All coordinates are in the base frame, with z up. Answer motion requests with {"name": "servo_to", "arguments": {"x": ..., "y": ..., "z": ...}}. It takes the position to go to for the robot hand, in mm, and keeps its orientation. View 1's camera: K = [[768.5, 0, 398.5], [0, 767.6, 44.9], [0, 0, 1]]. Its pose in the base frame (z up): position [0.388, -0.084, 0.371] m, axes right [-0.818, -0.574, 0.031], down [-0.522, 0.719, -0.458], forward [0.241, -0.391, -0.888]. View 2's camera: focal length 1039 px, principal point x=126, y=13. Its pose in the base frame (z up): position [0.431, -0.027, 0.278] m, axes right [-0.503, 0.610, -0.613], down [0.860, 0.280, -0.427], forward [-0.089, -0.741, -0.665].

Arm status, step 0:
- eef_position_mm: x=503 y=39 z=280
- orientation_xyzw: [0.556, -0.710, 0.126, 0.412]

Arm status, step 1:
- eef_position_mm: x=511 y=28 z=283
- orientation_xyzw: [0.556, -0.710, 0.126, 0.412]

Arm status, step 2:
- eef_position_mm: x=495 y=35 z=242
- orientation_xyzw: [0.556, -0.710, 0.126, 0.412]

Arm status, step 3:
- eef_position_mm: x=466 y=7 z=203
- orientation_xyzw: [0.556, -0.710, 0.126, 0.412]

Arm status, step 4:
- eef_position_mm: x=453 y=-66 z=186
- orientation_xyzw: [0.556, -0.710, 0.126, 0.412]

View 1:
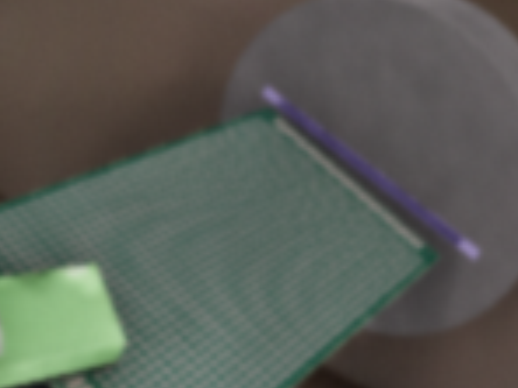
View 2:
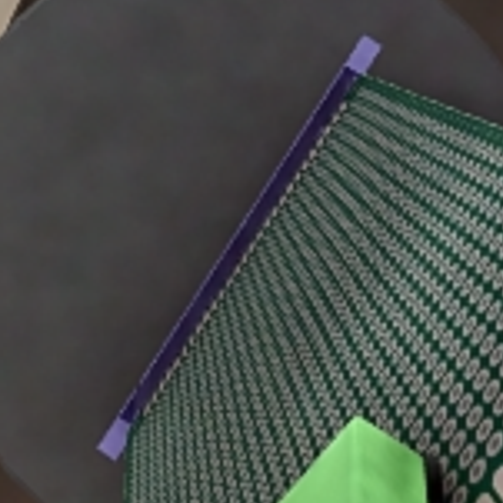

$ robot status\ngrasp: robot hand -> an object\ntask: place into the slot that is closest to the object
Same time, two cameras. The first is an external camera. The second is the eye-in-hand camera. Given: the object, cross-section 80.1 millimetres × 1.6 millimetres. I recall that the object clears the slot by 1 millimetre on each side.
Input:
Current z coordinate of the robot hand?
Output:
186
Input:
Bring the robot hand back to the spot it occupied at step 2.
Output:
{"name": "servo_to", "arguments": {"x": 495, "y": 35, "z": 242}}
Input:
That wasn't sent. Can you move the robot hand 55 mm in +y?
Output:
{"name": "servo_to", "arguments": {"x": 453, "y": -11, "z": 186}}
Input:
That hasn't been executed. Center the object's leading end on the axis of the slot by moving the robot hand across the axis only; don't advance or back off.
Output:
{"name": "servo_to", "arguments": {"x": 452, "y": -66, "z": 186}}
